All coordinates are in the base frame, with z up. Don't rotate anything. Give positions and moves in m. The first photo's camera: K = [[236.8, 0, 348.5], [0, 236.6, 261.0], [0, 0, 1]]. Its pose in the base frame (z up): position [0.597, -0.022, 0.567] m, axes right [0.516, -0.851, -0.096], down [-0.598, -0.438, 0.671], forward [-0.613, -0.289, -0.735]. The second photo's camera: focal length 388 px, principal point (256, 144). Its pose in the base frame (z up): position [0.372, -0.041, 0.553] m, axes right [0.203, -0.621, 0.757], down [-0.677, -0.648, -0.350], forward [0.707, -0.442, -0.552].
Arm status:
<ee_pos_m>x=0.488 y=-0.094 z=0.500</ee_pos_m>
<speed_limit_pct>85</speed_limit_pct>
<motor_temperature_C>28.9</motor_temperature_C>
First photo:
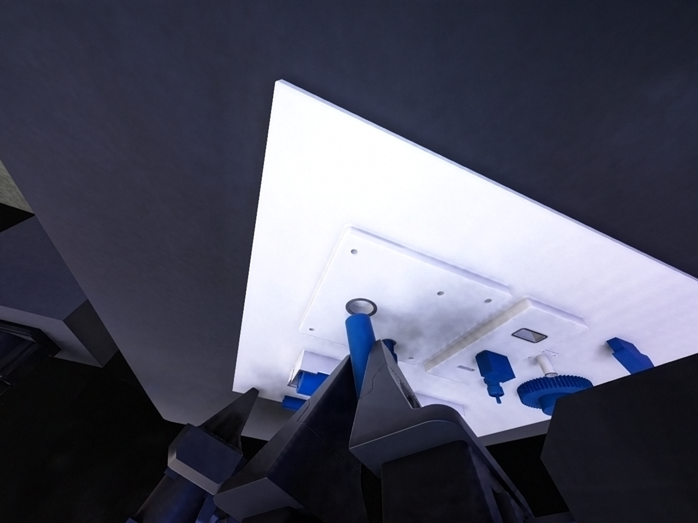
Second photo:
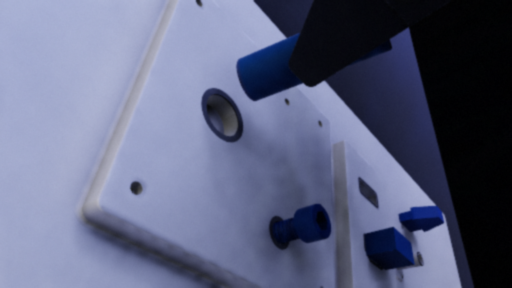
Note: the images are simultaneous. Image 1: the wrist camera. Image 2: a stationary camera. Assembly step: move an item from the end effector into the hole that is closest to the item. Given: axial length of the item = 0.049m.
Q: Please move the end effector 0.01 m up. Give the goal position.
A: x=0.488 y=-0.094 z=0.510
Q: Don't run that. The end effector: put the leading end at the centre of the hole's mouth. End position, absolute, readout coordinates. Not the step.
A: x=0.483 y=-0.099 z=0.485
